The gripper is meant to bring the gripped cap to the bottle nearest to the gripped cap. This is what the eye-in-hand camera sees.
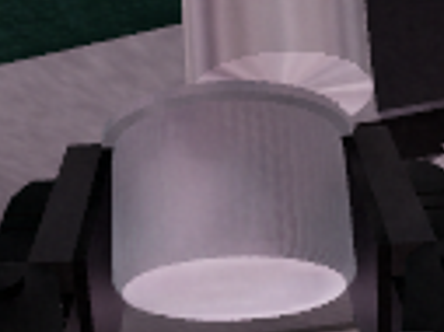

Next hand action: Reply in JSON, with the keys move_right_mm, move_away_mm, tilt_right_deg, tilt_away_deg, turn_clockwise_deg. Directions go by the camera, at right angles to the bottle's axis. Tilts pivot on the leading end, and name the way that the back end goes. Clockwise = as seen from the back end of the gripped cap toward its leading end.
{"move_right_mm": 7.8, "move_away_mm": 0.2, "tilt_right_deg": 0, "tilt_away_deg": 0, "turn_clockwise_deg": 0}

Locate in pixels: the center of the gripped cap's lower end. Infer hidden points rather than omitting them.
[226, 135]

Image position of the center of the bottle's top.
[280, 97]

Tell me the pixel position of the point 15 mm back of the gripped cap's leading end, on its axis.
[231, 239]

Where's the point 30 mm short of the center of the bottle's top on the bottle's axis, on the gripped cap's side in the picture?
[296, 307]

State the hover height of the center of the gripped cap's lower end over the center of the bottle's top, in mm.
5.5

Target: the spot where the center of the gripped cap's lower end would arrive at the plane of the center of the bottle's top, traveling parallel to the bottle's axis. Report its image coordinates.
[224, 100]
